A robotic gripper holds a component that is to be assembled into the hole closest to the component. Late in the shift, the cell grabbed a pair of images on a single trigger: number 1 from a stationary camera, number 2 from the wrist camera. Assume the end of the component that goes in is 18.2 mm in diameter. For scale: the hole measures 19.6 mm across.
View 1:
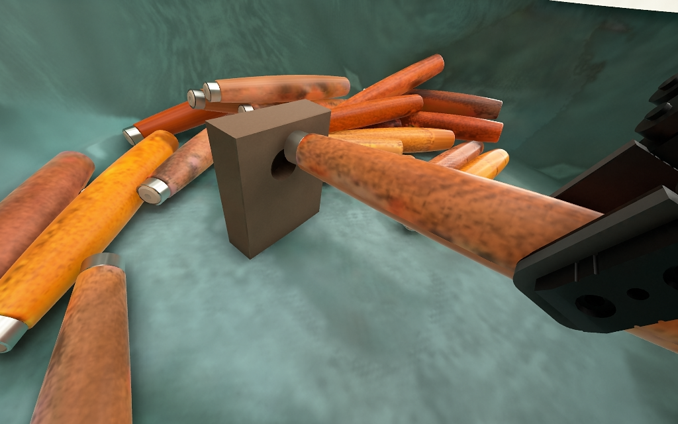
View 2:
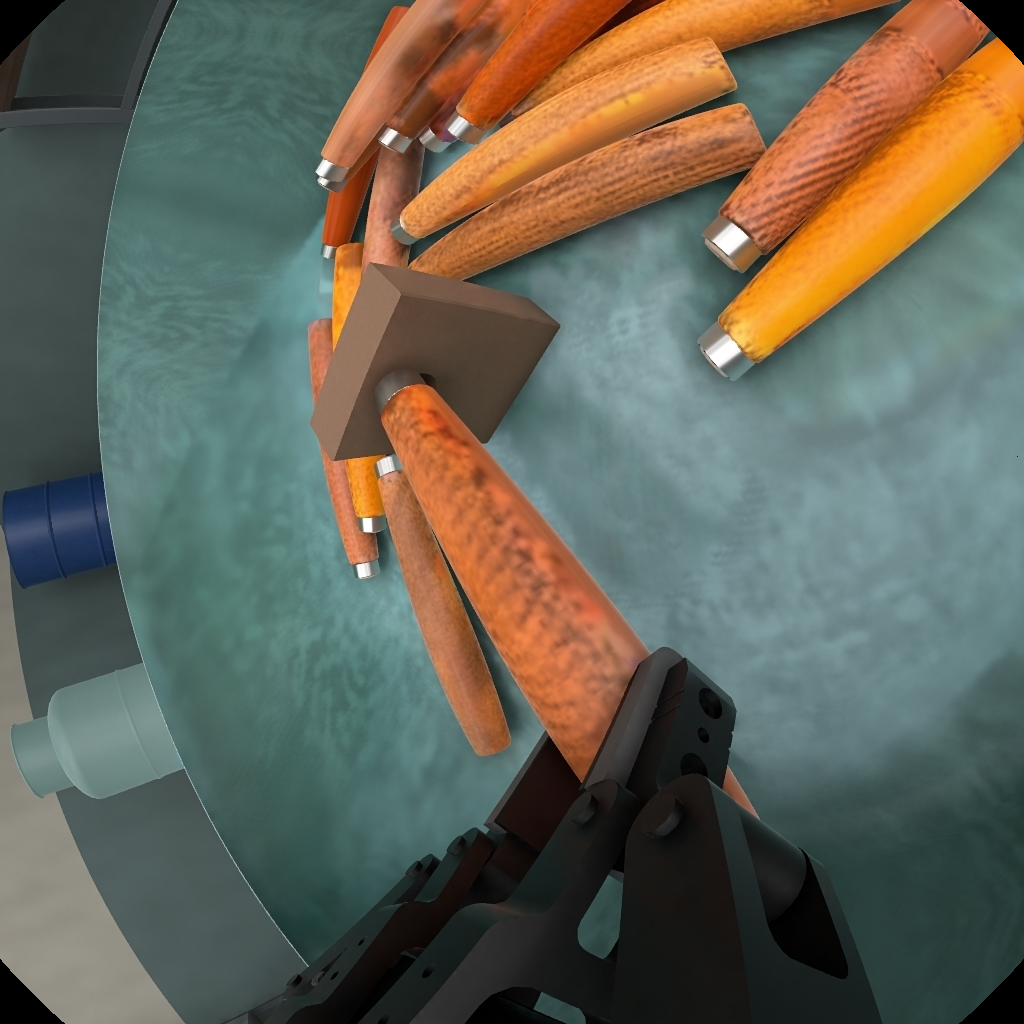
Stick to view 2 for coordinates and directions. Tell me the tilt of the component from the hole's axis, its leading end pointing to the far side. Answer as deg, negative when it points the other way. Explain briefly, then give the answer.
Leading end at (396, 387)
50 mm back along its center line: (469, 500)
If it were straight, that would be at (483, 497)
The difference has a component of 5.9 px to the near side
At about 1.47 px/mm, that's 5.9 / 1.47 = 4.0 mm
Its tail end leans asin(4.0 / 50) = 5° that way, so its leading end points to the far side
So: 5

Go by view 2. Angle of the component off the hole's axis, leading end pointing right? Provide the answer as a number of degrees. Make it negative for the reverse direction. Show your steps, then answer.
Leading end at (396, 387)
50 mm back along its center line: (469, 500)
If it were straight, that would be at (483, 497)
The difference has a component of 12.2 px left
At about 3.68 px/mm, that's 12.2 / 3.68 = 3.3 mm
Its tail end leans asin(3.3 / 50) = 4° that way, so its leading end points right
So: 4

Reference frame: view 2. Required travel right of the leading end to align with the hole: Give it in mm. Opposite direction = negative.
2.6

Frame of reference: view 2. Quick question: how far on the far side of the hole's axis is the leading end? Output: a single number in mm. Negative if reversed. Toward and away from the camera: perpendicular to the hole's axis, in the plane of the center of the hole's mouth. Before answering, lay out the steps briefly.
View 2: leading end at (396, 387), hole at (412, 396)
View 1: leading end at (294, 146), hole at (284, 164)
Let g be the gap along the axis, d the offset away from view 2's camera, and s the offset to the right in view 2
s ≈ -2.6 mm
In view 2 it looks -5.6 mm out along the axis: 0.79 g + 0.62 d + 0.01 s = -5.6
In view 1 it looks -11.2 mm across the axis (down is positive): 1.0 d - 0.04 s = -11.2
Solving: g = 1.8 mm, d = -11.3 mm
So: -11.3
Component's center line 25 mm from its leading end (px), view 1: (330, 160)
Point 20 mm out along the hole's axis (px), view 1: (311, 180)
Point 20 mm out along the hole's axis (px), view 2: (442, 433)
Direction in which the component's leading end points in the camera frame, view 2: [-0.52, -0.75, 0.41]
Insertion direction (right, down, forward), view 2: [-0.60, -0.73, 0.33]
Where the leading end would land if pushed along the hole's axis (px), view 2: (393, 384)
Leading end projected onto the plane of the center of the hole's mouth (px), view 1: (291, 144)
